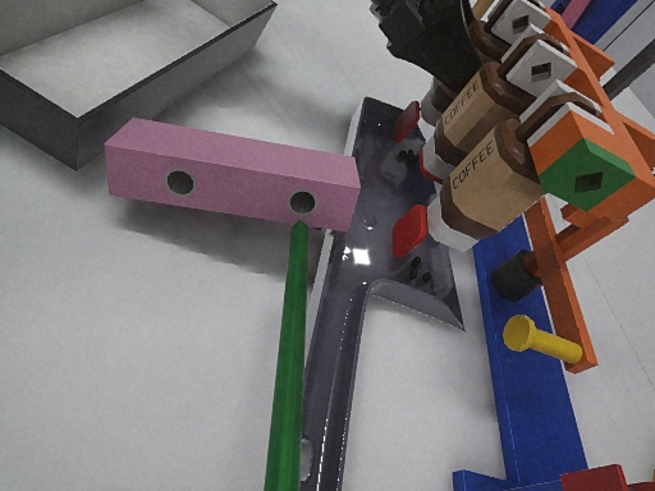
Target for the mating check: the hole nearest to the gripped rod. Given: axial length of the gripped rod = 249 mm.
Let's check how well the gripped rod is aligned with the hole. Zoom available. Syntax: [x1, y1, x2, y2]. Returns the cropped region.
[230, 150, 360, 280]
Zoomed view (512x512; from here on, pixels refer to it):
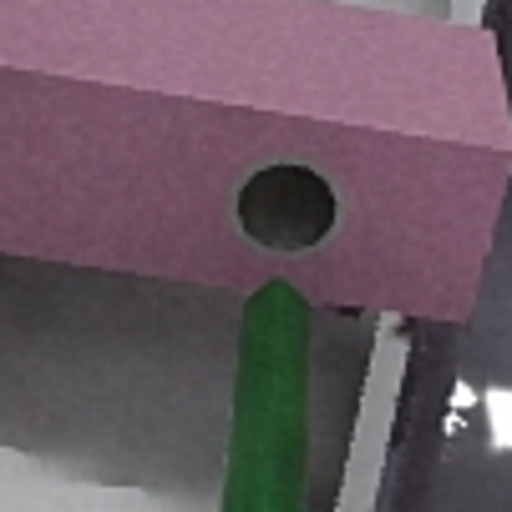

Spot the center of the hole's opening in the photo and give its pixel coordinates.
[286, 208]

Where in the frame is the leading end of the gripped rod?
[278, 286]

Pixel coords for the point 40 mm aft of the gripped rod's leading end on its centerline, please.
[265, 466]

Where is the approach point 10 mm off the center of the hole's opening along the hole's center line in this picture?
[285, 244]

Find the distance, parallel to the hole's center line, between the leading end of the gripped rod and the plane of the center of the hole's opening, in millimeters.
16.0 mm

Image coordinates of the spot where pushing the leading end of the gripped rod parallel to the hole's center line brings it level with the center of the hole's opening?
[281, 227]

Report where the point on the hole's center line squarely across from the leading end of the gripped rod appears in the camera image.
[284, 266]

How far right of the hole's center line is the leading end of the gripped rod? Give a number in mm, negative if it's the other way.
-0.6

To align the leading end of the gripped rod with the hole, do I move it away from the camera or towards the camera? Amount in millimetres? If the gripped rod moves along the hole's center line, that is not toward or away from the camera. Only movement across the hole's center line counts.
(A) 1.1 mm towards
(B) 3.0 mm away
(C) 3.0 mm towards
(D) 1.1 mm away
C

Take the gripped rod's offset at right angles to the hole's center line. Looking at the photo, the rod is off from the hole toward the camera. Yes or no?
No

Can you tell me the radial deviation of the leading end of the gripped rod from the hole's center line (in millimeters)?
3.1 mm
